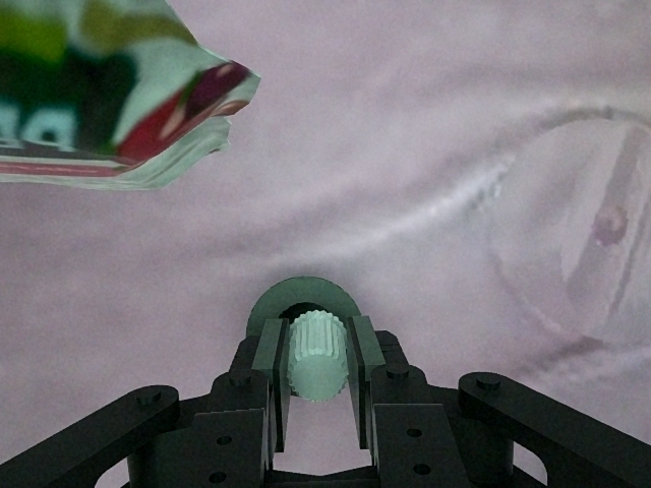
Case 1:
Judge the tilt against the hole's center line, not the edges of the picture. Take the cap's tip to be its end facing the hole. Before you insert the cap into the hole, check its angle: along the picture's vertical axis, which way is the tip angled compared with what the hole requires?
Up
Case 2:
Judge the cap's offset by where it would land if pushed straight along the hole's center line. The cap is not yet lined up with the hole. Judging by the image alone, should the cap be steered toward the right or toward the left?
Toward the left
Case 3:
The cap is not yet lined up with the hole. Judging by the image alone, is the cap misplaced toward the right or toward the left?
Toward the right
